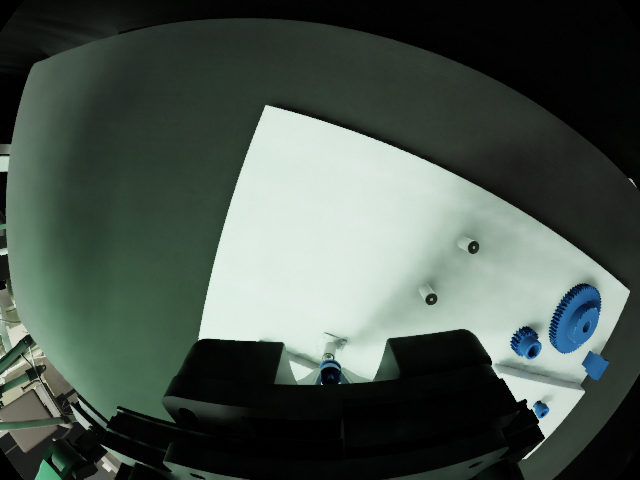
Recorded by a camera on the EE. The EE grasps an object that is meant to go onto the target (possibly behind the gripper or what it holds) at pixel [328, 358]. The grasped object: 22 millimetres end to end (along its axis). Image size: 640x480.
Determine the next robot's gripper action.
Tilt the object's tail end 4 degrees left and 19 degrees away from the camera, pivoting on its leading end. Shift the object 2.7 mm left and 3.6 mm toward the camera. Then slide it straight on.

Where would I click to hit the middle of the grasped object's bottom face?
[330, 369]

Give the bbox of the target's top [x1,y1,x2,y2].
[321, 353, 334, 363]

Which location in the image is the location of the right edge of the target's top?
[334, 359]

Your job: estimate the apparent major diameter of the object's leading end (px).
23 px

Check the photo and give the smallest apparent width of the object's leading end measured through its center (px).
20 px

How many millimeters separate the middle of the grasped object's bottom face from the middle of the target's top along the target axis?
6.6 mm

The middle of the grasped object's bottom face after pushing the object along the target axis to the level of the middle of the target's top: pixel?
[331, 363]

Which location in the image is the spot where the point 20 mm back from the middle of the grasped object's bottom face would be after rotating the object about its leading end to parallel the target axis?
[326, 388]
